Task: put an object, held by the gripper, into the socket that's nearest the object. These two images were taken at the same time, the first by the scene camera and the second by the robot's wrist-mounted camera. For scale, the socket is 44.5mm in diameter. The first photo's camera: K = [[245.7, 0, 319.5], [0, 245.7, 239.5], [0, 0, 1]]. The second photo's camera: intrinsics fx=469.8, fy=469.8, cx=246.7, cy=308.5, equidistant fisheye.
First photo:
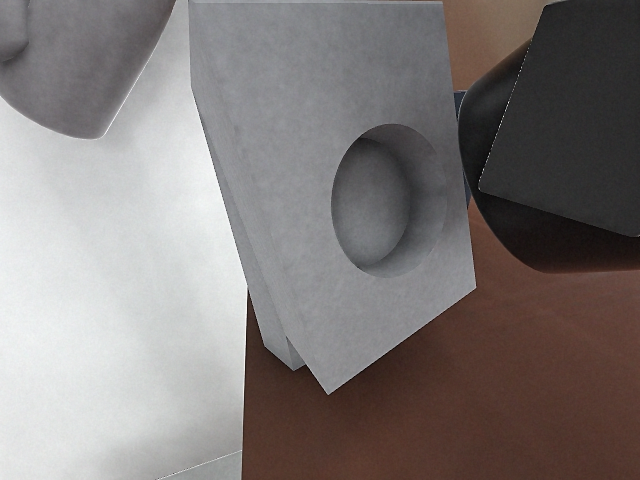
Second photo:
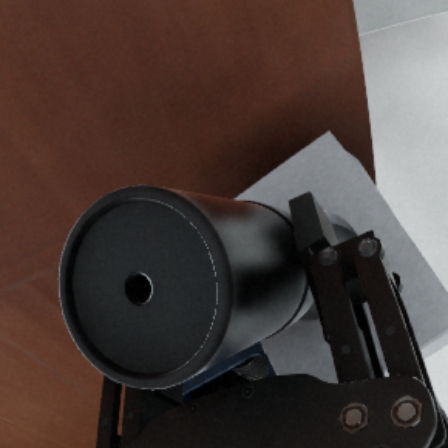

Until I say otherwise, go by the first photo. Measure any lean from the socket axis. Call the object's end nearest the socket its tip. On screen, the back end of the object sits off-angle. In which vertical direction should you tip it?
Down
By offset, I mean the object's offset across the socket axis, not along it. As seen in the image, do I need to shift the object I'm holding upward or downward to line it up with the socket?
downward
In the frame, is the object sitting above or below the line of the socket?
Above
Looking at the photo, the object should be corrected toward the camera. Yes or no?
Yes
